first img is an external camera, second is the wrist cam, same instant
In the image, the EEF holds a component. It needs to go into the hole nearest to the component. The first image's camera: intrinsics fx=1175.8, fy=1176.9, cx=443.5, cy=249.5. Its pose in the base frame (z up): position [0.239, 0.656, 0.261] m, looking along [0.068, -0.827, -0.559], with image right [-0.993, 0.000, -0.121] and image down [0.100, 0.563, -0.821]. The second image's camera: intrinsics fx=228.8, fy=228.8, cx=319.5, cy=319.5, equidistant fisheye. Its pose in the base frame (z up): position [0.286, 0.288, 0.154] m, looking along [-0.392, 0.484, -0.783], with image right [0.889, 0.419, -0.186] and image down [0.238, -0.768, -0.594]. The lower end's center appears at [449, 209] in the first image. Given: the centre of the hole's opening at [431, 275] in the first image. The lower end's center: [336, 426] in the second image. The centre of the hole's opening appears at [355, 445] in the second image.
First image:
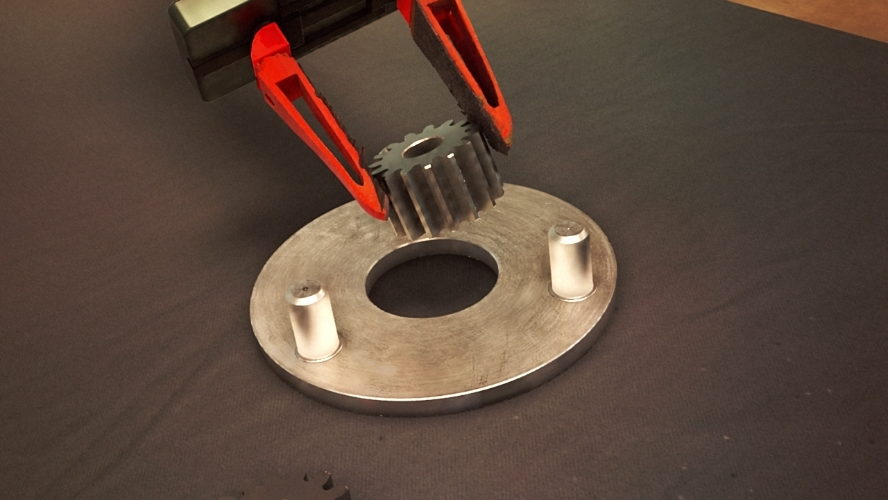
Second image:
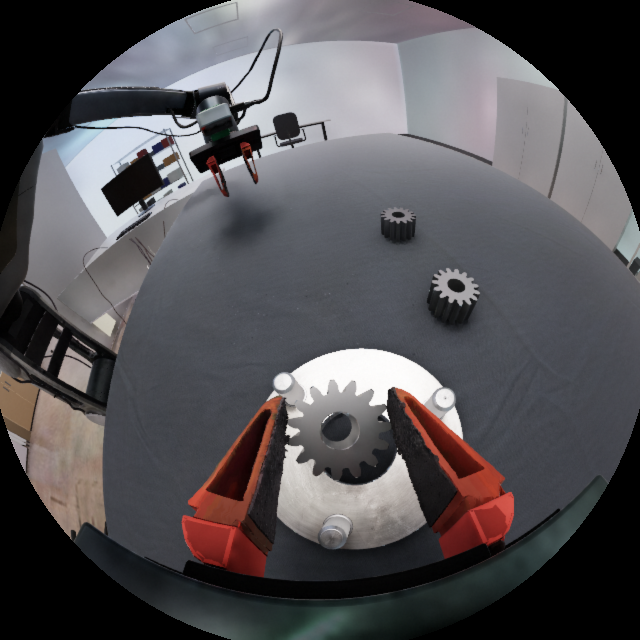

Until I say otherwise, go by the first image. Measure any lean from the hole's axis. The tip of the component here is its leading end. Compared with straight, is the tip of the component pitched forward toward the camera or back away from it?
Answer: The tip is pitched forward toward the camera.
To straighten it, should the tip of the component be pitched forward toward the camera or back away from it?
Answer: The tip should be pitched back away from the camera.
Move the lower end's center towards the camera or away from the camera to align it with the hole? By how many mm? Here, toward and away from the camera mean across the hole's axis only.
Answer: away, 3.9 mm
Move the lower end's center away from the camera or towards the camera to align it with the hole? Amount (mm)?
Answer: away, 3.9 mm
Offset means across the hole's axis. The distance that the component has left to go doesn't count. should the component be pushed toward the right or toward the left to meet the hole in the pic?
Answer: toward the left
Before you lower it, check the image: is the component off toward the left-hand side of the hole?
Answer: No
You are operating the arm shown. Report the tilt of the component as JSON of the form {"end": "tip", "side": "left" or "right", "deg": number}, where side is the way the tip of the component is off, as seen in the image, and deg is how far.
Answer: {"end": "tip", "side": "right", "deg": 14}
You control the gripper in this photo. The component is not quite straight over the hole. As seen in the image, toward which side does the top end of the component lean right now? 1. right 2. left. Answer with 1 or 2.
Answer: 2
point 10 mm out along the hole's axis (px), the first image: [428, 254]
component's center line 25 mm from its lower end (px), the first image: [423, 147]
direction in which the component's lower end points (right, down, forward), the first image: [0.37, 0.84, 0.39]
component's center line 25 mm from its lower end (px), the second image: [339, 430]
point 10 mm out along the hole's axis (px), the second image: [355, 443]
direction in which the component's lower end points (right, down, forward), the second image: [0.02, 0.39, 0.92]
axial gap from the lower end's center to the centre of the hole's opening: 30.2 mm
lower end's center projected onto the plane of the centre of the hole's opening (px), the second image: [342, 435]
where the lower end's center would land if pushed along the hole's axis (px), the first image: [458, 277]
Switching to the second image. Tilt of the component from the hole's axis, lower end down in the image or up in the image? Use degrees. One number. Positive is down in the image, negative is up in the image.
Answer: -14
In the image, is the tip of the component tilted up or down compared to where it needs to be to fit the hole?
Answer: up
